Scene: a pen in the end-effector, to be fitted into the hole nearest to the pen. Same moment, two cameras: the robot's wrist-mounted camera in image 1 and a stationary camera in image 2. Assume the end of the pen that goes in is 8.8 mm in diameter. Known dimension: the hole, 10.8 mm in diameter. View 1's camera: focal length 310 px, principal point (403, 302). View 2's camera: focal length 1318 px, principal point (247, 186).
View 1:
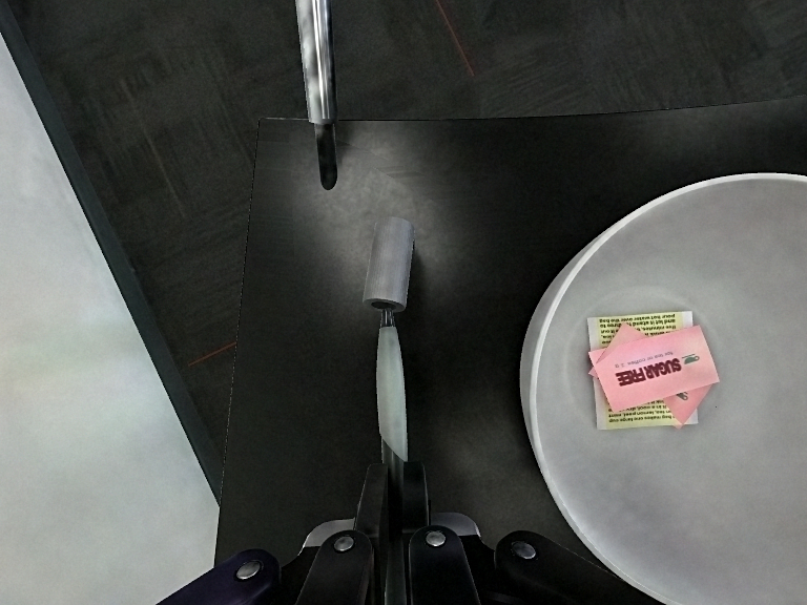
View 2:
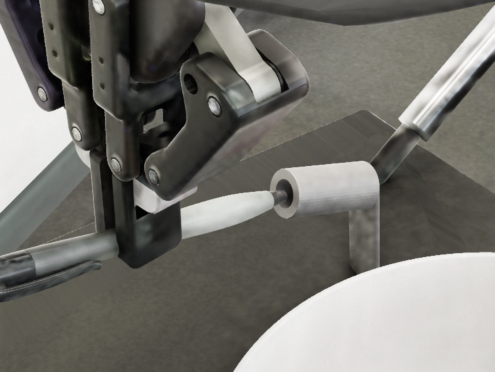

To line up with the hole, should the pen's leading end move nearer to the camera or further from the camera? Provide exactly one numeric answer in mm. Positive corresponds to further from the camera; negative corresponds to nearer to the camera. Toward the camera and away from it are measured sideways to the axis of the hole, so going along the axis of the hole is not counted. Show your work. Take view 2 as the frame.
View 2: leading end at (284, 195), hole at (284, 193)
View 1: leading end at (387, 309), hole at (383, 305)
Let g be the gap along the axis, d the offset away from view 2's camera, and s the offset downward in view 2
s ≈ 0.7 mm
In view 2 it looks 0.2 mm out along the axis: 0.81 g + 0.59 d = 0.2
In view 1 it looks 1.5 mm across the axis (right is positive): -0.77 d + 0.64 s = 1.5
Solving: g = 1.2 mm, d = -1.4 mm
Answer: 1.4

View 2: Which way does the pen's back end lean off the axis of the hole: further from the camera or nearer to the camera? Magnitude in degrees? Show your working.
If it were straight, the pen would be seen about 54° from end-on
It's seen about 47° from end-on
Its back end leans 54 - 47 = 7° nearer to the camera, so its leading end points further from the camera
Answer: 7° nearer

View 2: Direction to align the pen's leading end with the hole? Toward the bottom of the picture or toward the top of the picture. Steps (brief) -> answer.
Leading end at (284, 195), hole at (284, 193)
Gap along the axis ≈ 1.3 mm
Pushed straight in, it lands at (286, 195)
Its miss has a component of 1.9 px toward the bottom of the picture
Scale that way ≈ 2.74 px/mm
Offset = 1.9 / 2.74 = 0.7 mm
Answer: up
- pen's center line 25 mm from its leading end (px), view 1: (389, 369)
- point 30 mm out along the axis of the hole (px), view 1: (373, 378)
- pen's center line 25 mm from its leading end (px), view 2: (234, 209)
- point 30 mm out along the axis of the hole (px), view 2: (216, 201)
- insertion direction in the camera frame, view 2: [0.82, -0.09, 0.57]
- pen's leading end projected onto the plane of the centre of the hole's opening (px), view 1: (387, 306)

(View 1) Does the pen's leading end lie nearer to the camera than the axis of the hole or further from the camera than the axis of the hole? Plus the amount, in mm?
0.4 mm nearer

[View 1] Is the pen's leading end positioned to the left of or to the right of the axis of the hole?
right

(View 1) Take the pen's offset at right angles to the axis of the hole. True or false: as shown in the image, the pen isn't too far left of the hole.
True
